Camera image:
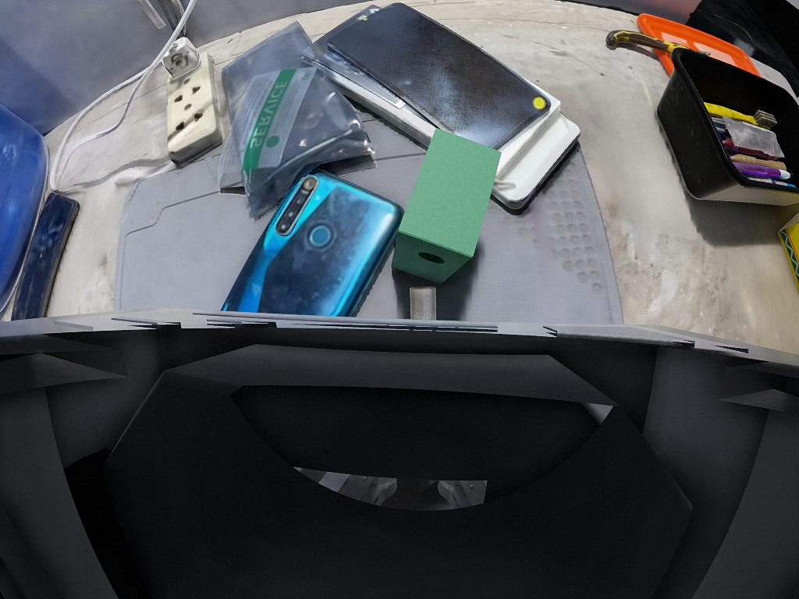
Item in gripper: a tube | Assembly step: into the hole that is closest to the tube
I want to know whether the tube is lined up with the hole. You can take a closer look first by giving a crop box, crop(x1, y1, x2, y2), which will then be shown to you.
crop(380, 220, 480, 320)
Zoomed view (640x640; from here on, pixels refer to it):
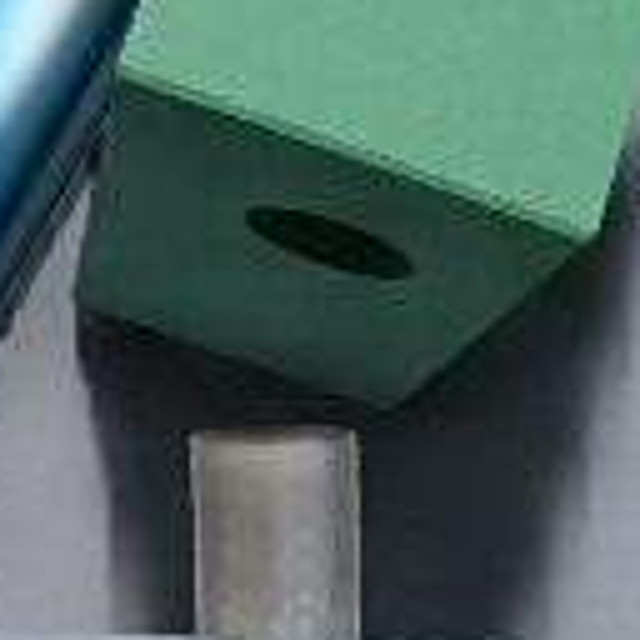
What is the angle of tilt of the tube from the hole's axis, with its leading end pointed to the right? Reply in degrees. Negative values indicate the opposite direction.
-20
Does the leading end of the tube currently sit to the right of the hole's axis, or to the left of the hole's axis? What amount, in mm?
0 mm
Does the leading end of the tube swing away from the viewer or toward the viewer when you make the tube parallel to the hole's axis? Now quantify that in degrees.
away, 3 degrees
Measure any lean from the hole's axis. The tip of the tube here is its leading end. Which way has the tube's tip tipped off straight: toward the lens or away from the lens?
Toward the lens, by 3°.
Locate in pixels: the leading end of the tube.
[274, 435]
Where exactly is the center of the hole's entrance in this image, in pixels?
[329, 243]
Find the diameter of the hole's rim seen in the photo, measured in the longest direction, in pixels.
181 px
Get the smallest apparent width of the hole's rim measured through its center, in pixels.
47 px
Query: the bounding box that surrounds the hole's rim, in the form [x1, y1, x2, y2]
[243, 207, 416, 278]
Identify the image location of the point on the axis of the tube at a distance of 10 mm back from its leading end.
[277, 587]
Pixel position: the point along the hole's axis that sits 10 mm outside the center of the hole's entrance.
[283, 383]
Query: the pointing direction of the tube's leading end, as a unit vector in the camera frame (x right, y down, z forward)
[-0.02, -1.00, 0.08]
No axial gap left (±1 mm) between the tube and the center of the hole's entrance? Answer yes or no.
no
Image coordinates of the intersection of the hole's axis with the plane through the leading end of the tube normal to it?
[267, 432]
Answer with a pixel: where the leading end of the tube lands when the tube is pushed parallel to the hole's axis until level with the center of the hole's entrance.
[336, 247]
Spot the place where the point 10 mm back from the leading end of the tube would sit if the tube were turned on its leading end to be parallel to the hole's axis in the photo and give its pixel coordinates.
[226, 579]
